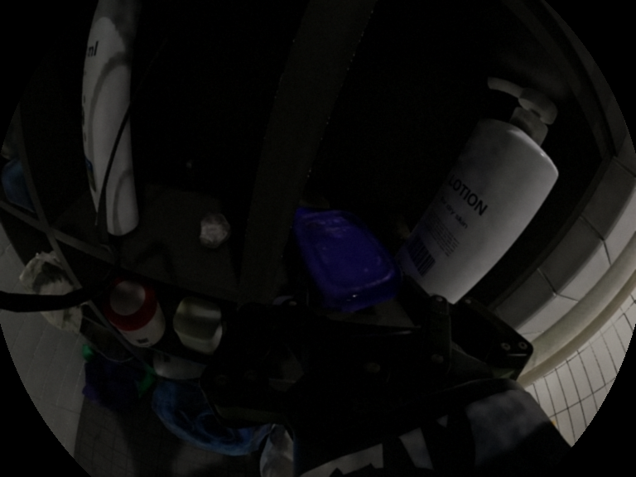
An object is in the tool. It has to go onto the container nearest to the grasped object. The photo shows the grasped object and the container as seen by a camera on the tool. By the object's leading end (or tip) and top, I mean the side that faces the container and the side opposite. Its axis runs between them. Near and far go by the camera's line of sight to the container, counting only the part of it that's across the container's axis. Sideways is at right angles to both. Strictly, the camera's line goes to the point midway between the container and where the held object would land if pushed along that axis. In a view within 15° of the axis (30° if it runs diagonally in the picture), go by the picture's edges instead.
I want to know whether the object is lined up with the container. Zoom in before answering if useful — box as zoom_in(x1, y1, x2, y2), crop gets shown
zoom_in(240, 200, 490, 450)
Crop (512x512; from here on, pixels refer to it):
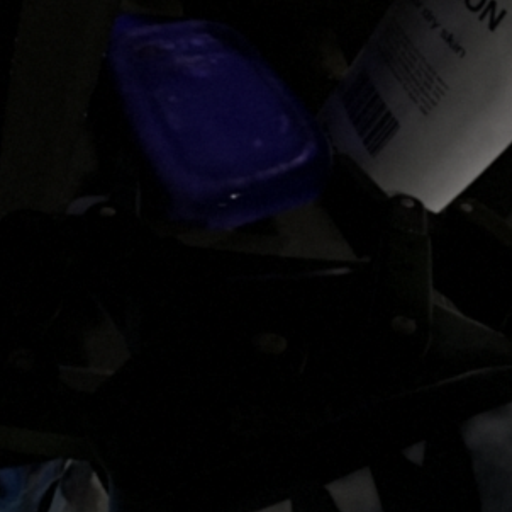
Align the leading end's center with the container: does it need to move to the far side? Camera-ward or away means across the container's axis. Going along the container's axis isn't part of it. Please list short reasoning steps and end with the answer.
Leading end at x=205, y=109, container at x=197, y=85
Gap along the axis ≈ 14.5 mm
Pushed straight on, it lands at x=191, y=133
Its miss has a component of 45.2 px to the near side
Scale that way ≈ 1.44 px/mm
Offset = 45.2 / 1.44 = 31.4 mm
So: yes
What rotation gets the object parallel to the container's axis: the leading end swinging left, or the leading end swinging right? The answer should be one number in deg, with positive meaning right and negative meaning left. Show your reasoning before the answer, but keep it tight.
Leading end at x=205, y=109
10 mm back along its center line: x=207, y=89
If it were straight, that would be at x=214, y=91
The difference has a component of 7.3 px left
At about 2.61 px/mm, that's 7.3 / 2.61 = 2.8 mm
Its top leans asin(2.8 / 10) = 16° that way, so its leading end points right
So: -16
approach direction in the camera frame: [-0.31, 0.72, 0.61]
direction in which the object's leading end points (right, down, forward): [-0.03, 0.79, 0.61]
